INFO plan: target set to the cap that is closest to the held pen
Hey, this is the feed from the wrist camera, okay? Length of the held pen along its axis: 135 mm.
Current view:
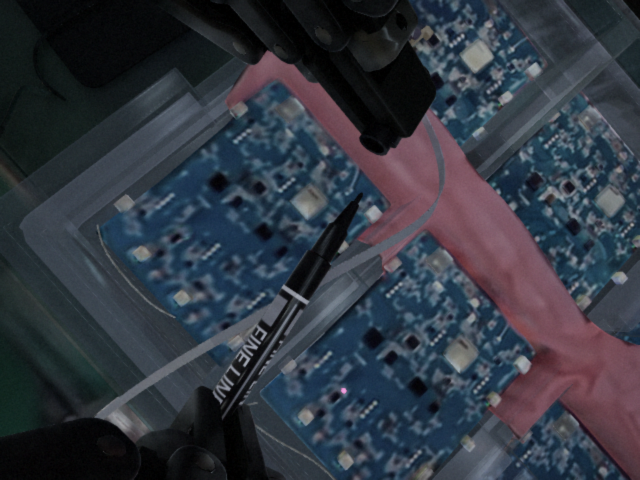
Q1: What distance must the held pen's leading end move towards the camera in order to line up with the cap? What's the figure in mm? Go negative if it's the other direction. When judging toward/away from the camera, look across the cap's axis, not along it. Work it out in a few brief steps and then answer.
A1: Leading end at [362, 192], cap at [373, 145]
Gap along the axis ≈ 15.6 mm
Pushed straight in, it lands at [385, 156]
Its miss has a component of 2.4 px further from the camera
Scale that way ≈ 1.29 px/mm
Offset = 2.4 / 1.29 = 1.9 mm
=> +1.9
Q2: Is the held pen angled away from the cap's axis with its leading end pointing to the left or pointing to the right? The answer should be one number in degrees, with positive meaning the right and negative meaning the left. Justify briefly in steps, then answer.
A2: Leading end at [362, 192]
50 mm back along its center line: [278, 319]
If it were straight, that would be at [280, 320]
The difference has a component of 1.6 px to the left
At about 3.15 px/mm, that's 1.6 / 3.15 = 0.5 mm
Its back end leans asin(0.5 / 50) = 1° that way, so its leading end points to the right
=> +1
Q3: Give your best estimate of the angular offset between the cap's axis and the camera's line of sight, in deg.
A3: 65 degrees
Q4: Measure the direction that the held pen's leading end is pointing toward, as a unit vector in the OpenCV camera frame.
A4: [0.55, -0.82, 0.14]
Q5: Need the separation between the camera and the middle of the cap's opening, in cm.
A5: 13.2 cm
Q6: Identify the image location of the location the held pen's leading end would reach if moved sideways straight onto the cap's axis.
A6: [349, 182]
